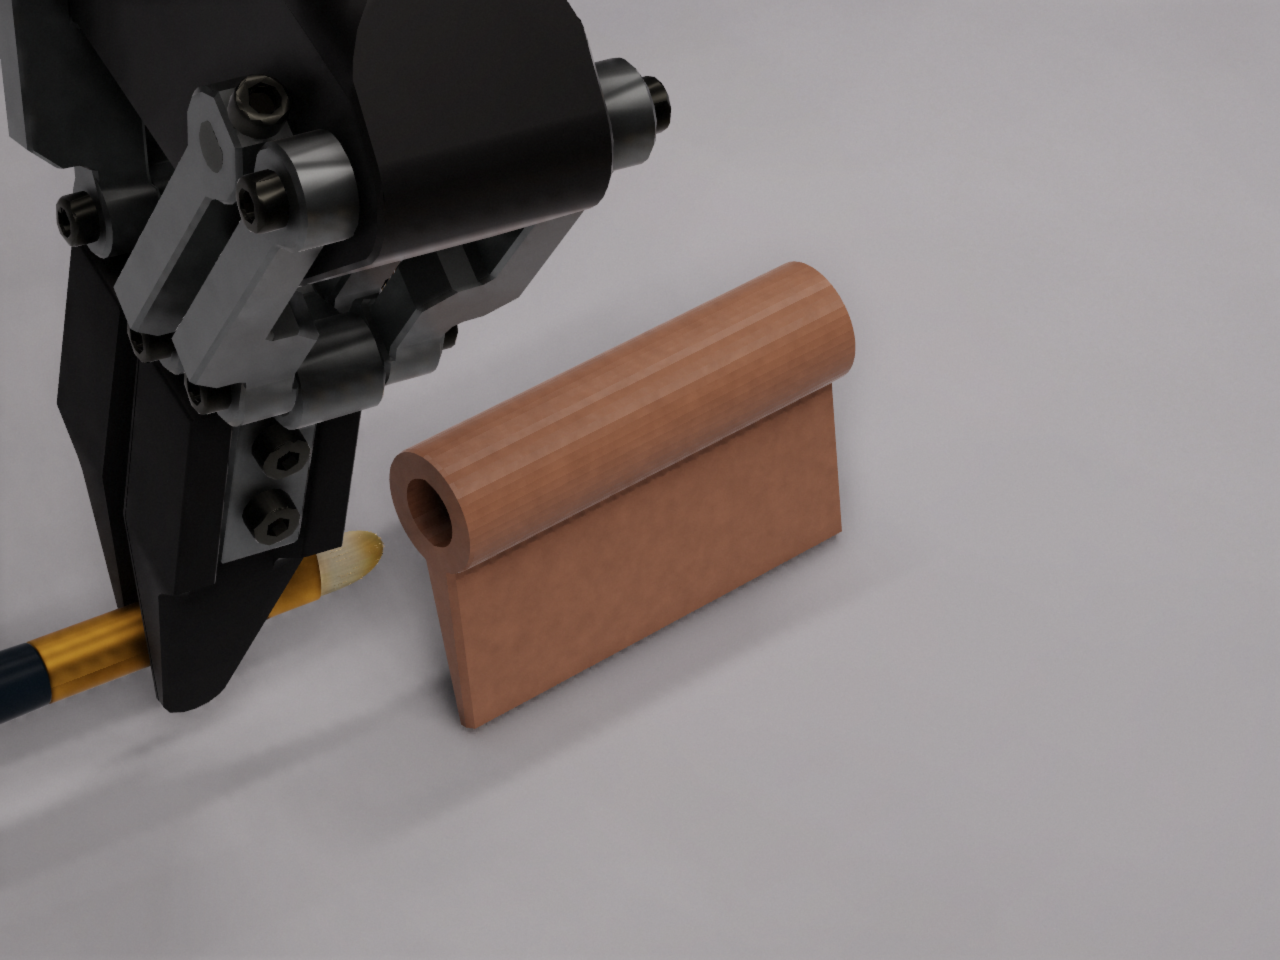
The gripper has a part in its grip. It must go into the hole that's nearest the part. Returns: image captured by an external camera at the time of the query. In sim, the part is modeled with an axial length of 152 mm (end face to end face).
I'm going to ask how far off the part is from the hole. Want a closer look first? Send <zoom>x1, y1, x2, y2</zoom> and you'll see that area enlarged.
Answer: <zoom>290, 440, 490, 640</zoom>
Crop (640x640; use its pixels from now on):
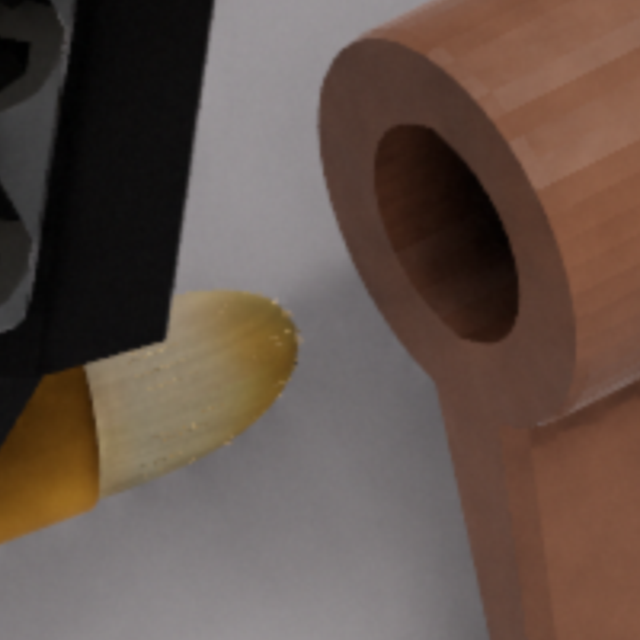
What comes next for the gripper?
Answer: Tilt the part's tail end 6 deg toward the bottom of the picture and 5 deg to the near side, pivoting on its leading end. Move the part 0.9 mm toward the top of the picture and 8.8 mm to the near side. Then slide it straight in.
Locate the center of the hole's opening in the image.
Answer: (446, 233)
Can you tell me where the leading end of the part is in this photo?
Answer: (302, 333)
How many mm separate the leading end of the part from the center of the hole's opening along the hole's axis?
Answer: 2.5 mm
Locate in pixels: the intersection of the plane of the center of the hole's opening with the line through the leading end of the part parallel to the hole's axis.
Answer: (357, 305)
